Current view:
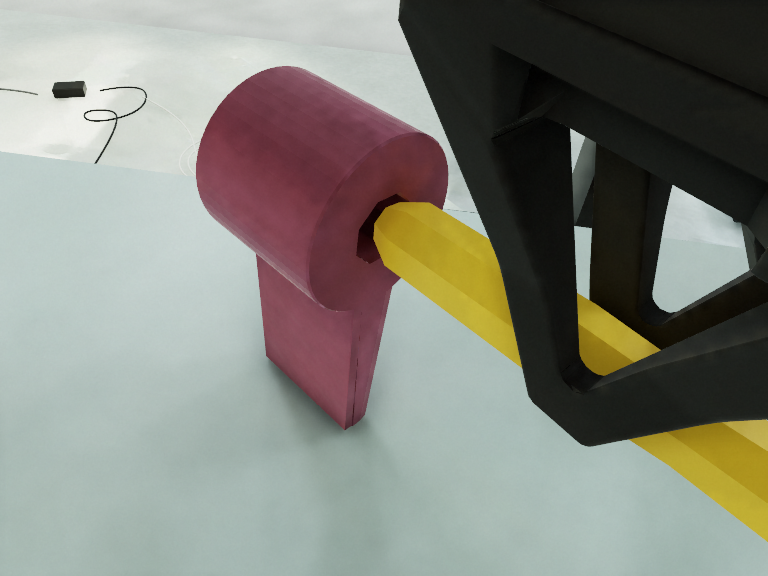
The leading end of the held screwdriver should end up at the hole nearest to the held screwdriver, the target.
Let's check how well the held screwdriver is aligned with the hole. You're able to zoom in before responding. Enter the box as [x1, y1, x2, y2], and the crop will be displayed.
[310, 110, 540, 340]
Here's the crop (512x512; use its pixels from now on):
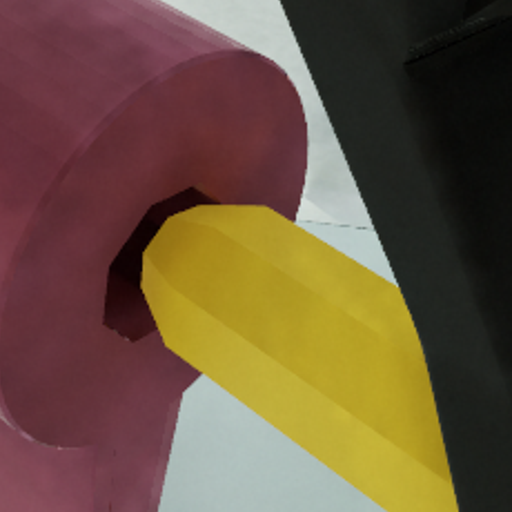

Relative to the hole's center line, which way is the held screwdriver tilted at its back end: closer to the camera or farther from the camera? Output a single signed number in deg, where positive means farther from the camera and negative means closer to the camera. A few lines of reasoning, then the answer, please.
If it were straight, the held screwdriver would be seen about 59° from end-on
It's seen about 53° from end-on
Its back end leans 59 - 53 = 6° closer to the camera, so its leading end points farther from the camera
Final answer: -6

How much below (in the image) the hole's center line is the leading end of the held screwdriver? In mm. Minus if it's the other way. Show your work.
Leading end at (180, 254), hole at (165, 264)
Gap along the axis ≈ 1.0 mm
Pushed straight in, it lands at (173, 249)
Its miss has a component of 16.7 px up in the image
Scale that way ≈ 8.93 px/mm
Offset = 16.7 / 8.93 = 1.9 mm
Final answer: -1.9

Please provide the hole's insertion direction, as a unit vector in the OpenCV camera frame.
[-0.71, -0.53, 0.46]

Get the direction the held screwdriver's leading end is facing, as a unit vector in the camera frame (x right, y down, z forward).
[-0.65, -0.51, 0.56]

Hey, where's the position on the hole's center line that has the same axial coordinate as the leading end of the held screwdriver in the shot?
(172, 269)

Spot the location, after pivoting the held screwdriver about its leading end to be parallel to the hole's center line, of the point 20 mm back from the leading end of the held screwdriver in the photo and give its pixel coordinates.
(317, 345)
